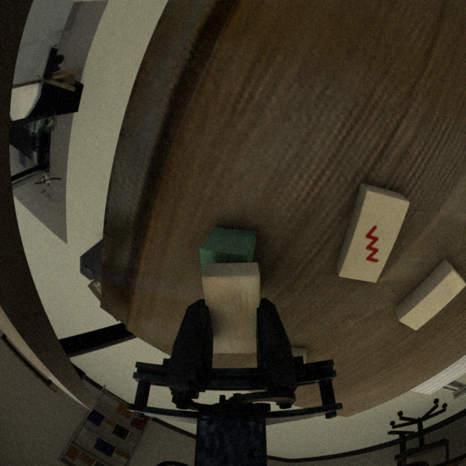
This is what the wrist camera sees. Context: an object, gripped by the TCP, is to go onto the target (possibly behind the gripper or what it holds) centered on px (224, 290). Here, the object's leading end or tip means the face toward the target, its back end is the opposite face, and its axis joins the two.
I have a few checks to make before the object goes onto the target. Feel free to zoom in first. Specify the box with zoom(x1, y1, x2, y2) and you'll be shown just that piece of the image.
zoom(150, 190, 310, 350)
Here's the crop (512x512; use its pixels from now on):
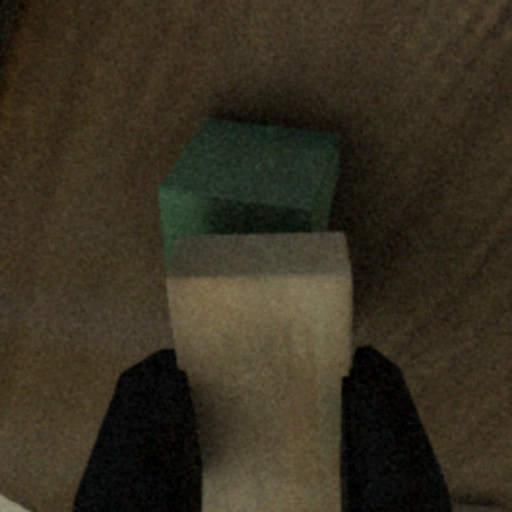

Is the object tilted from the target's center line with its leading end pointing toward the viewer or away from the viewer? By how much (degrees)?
Away, 12°

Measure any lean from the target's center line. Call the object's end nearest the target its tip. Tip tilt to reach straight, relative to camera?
12° toward the camera.

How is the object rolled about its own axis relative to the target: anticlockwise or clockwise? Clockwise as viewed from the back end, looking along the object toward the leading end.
Anticlockwise

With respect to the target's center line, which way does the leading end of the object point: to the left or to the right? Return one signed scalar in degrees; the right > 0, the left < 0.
-11

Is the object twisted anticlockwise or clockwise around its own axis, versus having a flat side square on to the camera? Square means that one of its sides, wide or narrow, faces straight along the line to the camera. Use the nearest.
Anticlockwise

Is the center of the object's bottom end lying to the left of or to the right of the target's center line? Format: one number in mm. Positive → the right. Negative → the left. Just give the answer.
9.6

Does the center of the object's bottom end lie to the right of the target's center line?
Yes
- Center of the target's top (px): (237, 320)
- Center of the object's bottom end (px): (270, 367)
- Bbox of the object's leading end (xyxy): [176, 228, 348, 473]
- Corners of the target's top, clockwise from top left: (154, 186), (315, 210), (306, 425), (179, 399)
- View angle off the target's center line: 46°
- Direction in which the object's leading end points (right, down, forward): [0.02, -0.35, 0.94]
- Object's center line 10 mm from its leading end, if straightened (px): (256, 405)
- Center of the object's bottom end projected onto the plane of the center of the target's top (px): (283, 329)
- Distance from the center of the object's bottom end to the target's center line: 9.9 mm
